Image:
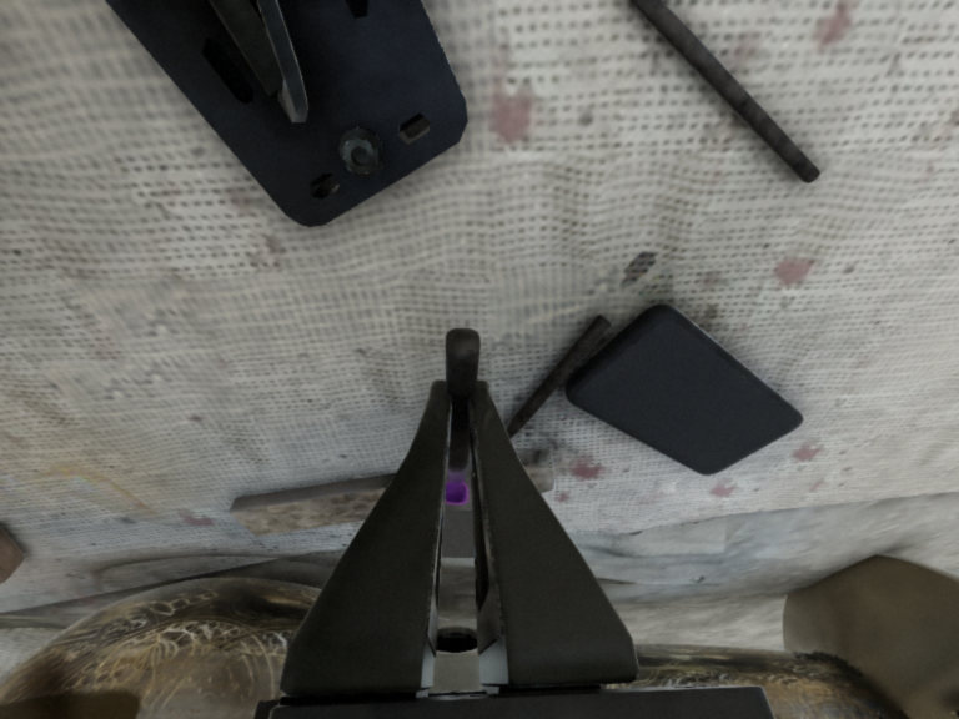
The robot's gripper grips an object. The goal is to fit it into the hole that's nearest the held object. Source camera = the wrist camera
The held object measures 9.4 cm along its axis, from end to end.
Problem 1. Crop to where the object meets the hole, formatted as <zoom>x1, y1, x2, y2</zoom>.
<zoom>380, 420, 510, 550</zoom>
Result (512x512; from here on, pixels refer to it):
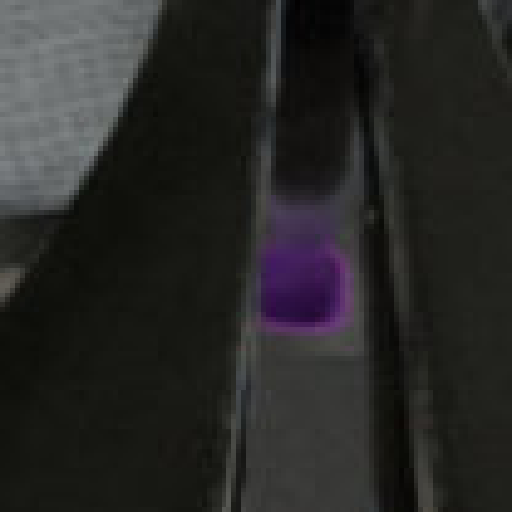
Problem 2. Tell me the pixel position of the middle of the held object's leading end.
(303, 240)
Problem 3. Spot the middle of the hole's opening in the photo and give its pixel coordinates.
(298, 285)
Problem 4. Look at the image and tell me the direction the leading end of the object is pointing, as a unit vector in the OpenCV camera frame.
[-0.06, 0.63, 0.77]
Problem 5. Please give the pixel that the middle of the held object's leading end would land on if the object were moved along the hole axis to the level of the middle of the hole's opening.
(297, 264)
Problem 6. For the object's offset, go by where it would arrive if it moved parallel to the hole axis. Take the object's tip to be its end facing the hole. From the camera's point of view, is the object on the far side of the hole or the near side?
The far side
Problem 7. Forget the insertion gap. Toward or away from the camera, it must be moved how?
Toward the camera
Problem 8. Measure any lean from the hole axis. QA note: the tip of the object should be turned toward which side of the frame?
Left
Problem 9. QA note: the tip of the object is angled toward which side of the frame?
Right
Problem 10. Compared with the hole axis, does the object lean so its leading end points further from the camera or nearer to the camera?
further
